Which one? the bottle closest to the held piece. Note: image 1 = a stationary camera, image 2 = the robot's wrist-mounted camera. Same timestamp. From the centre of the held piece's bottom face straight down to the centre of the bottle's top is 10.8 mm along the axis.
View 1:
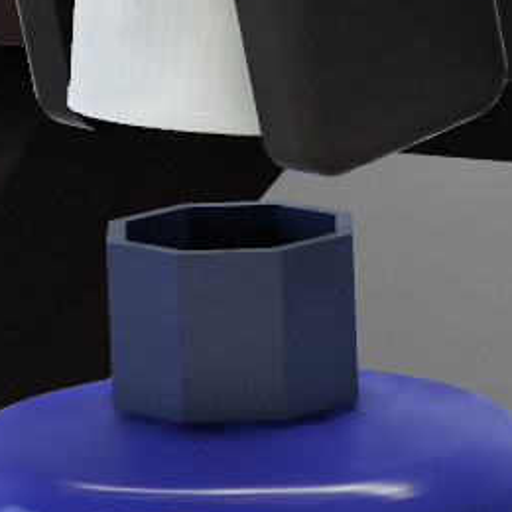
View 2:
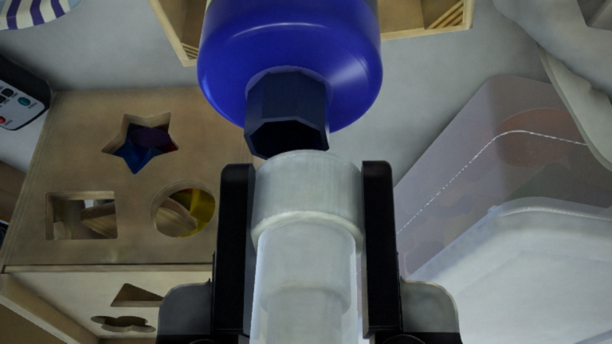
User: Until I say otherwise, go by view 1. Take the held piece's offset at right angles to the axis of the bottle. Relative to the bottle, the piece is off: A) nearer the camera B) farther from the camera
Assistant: A
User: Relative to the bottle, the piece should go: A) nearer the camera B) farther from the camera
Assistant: B
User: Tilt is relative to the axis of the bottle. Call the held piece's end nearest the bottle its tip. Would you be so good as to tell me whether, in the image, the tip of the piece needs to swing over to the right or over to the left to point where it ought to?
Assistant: It needs to swing 5° over to the right.
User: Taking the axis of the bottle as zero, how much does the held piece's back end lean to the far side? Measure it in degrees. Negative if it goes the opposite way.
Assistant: 4
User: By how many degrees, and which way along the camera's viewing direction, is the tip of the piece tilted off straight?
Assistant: 4° toward the camera
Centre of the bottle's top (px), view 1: (230, 226)
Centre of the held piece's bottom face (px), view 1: (234, 114)
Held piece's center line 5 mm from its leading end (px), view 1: (237, 54)
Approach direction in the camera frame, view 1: [0.04, 0.98, 0.17]
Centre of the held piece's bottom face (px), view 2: (308, 185)
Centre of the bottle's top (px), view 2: (287, 142)
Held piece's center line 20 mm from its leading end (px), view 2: (306, 256)
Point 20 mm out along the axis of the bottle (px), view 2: (284, 211)
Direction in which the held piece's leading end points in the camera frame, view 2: [0.02, -0.78, 0.62]
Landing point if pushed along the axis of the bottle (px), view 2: (309, 149)
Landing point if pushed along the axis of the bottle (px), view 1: (239, 242)
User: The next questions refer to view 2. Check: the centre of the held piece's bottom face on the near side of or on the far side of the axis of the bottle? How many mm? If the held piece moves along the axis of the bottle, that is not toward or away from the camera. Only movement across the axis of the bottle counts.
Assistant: 2.9 mm to the far side
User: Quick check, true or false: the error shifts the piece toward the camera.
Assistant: False
